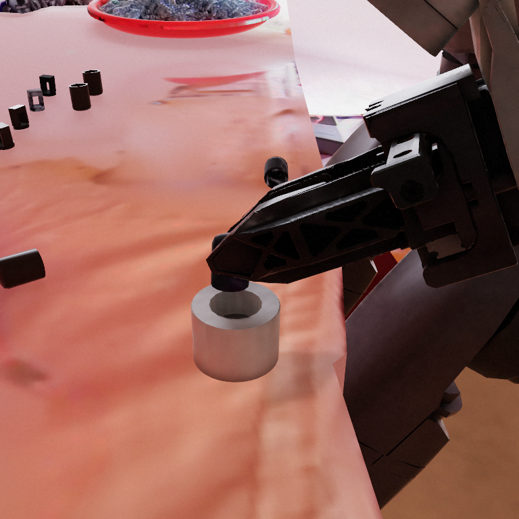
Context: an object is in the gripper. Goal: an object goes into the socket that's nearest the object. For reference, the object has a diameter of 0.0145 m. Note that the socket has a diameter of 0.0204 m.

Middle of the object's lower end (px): (230, 283)
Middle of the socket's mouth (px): (235, 303)
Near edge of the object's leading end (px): (230, 292)
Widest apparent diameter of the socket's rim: 52 px
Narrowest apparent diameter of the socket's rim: 29 px
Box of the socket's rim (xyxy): [209, 289, 261, 318]
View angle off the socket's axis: 55.8°
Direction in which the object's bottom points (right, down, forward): [-0.05, 0.92, 0.40]
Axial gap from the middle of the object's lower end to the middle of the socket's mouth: 8 mm
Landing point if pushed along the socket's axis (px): (230, 301)
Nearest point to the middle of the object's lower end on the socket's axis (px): (235, 286)

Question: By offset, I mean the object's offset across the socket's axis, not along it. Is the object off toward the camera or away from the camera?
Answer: away from the camera

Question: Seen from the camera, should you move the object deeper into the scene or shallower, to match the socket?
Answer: Shallower

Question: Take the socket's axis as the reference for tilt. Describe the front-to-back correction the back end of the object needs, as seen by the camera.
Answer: Leaning toward the camera
